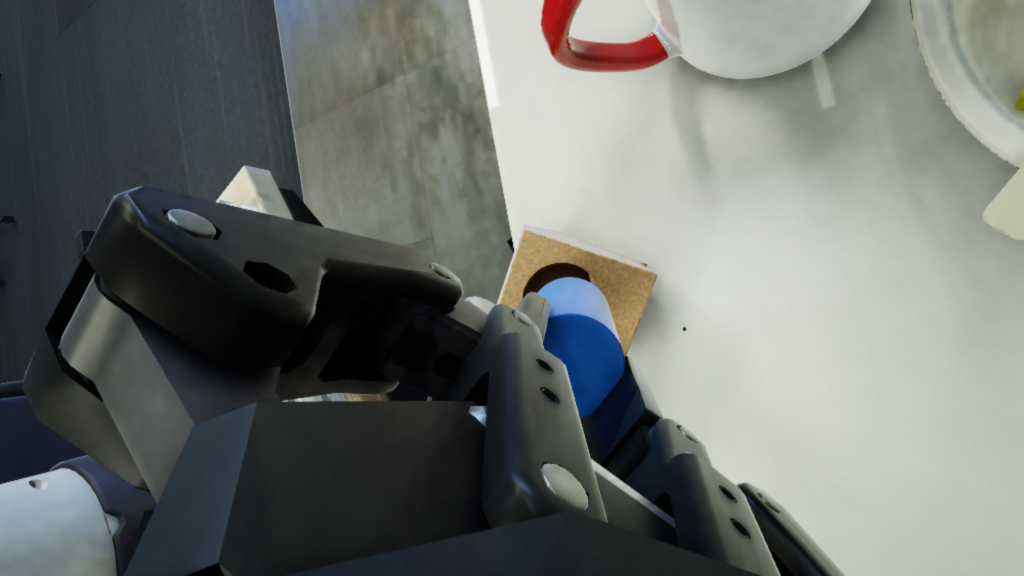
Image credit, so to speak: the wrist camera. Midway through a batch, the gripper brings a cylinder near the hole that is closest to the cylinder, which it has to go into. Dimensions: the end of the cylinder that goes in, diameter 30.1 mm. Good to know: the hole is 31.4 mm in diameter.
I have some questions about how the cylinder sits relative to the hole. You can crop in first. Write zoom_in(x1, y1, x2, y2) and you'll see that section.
zoom_in(480, 230, 660, 410)
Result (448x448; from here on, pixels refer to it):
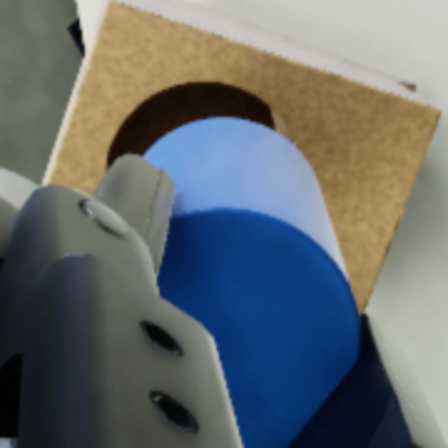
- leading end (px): [222, 213]
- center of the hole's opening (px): [202, 175]
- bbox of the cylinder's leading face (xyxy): [123, 117, 323, 308]
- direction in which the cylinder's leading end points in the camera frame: [0.10, -0.19, 0.98]
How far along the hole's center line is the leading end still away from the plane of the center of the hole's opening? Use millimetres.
Unclear when looking along the axis: about 9 to 31 mm. A side view would settle it.
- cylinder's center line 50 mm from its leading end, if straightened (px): [262, 316]
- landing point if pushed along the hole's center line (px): [214, 191]
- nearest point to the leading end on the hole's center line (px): [209, 197]
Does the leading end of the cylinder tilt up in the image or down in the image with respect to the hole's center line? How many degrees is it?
up, 1 degree
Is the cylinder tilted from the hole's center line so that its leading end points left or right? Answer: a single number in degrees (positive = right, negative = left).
5
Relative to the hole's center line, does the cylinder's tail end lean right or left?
left
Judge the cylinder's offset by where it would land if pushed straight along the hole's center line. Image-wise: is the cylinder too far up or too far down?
Too far down
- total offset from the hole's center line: 3.3 mm
